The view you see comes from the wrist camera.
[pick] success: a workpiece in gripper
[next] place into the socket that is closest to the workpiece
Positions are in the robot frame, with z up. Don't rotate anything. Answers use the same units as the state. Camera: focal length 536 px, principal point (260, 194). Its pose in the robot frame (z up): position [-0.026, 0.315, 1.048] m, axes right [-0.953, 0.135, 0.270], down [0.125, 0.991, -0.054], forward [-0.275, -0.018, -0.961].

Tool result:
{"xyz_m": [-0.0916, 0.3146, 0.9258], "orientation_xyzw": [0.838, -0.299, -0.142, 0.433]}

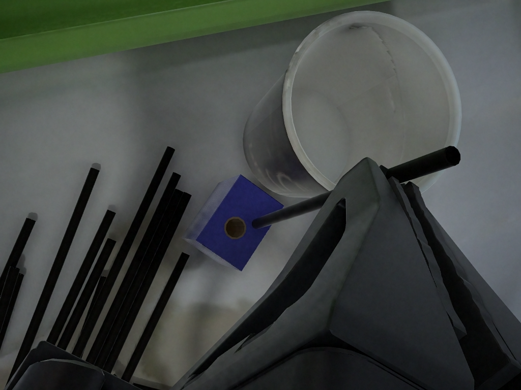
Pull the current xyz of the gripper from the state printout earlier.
[-0.0916, 0.3146, 0.9258]

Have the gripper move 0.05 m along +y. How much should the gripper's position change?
[0.0000, 0.0500, 0.0000]

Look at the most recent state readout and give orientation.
[0.838, -0.299, -0.142, 0.433]
